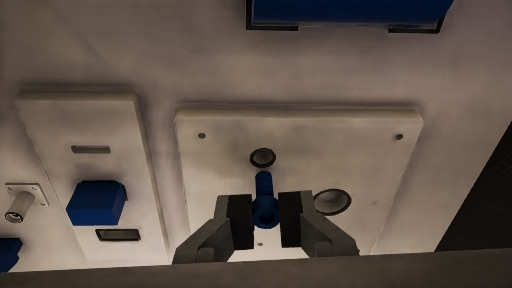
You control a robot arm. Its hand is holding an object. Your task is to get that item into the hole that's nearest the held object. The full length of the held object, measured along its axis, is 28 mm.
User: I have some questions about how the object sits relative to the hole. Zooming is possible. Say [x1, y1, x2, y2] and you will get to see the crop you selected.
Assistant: [200, 120, 310, 230]
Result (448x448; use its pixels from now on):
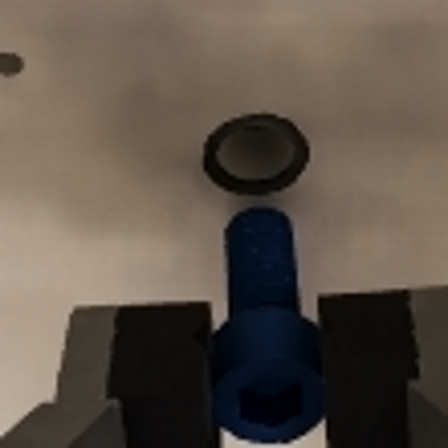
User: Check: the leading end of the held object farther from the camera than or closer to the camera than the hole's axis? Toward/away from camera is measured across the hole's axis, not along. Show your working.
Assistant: Leading end at (259, 232), hole at (256, 156)
Gap along the axis ≈ 2.8 mm
Pushed straight in, it lands at (258, 216)
Its miss has a component of 60.3 px farther from the camera
Scale that way ≈ 6.14 px/mm
Offset = 60.3 / 6.14 = 9.8 mm
Answer: Farther
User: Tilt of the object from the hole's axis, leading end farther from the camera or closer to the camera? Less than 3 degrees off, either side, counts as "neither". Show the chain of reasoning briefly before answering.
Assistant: If it were straight, the object would be seen about 45° from end-on
It's seen about 39° from end-on
Its tail end leans 45 - 39 = 6° closer to the camera, so its leading end points farther from the camera
Answer: Farther
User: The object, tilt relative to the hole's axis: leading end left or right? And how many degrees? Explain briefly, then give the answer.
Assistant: Leading end at (259, 232)
20 mm back along its center line: (266, 348)
If it were straight, that would be at (267, 363)
The difference has a component of 0.1 px right
At about 9.22 px/mm, that's 0.1 / 9.22 = 0.0 mm
Its tail end leans asin(0.0 / 20) = 0° that way
Answer: 0 degrees
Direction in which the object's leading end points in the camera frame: [-0.02, -0.55, 0.83]
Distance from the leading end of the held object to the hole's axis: 9.8 mm
